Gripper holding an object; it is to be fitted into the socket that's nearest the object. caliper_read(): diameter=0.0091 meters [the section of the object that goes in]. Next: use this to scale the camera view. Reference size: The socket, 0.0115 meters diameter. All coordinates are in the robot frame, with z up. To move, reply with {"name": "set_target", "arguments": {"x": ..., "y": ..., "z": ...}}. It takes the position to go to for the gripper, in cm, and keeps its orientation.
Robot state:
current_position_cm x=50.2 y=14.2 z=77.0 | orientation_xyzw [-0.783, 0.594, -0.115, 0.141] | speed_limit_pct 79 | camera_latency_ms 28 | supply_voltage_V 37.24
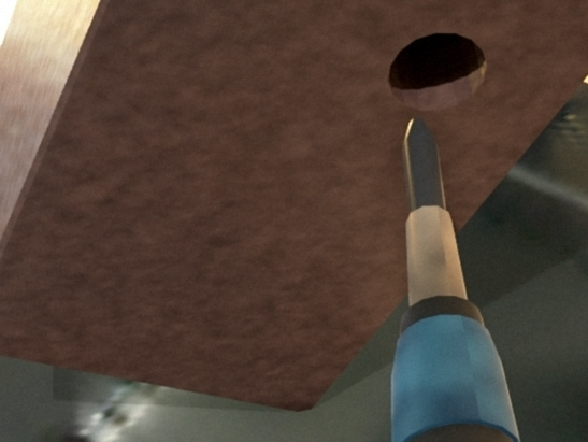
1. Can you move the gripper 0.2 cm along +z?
{"name": "set_target", "arguments": {"x": 50.2, "y": 14.2, "z": 77.2}}
